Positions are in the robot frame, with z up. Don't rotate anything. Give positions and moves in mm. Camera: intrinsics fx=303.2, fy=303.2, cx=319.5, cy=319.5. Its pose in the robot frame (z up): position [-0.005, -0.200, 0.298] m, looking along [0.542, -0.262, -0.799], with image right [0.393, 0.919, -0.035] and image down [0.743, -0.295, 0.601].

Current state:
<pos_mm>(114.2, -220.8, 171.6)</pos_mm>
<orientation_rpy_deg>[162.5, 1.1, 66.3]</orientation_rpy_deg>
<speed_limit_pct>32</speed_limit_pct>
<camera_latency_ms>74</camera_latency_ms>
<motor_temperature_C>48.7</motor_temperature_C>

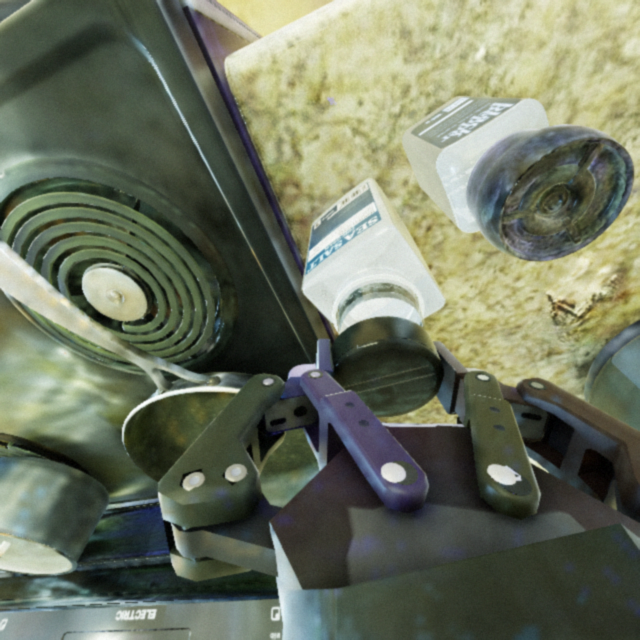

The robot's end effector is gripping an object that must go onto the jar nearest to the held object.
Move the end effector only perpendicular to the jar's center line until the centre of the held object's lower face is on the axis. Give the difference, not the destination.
(-1.9, 3.1, 0.0)
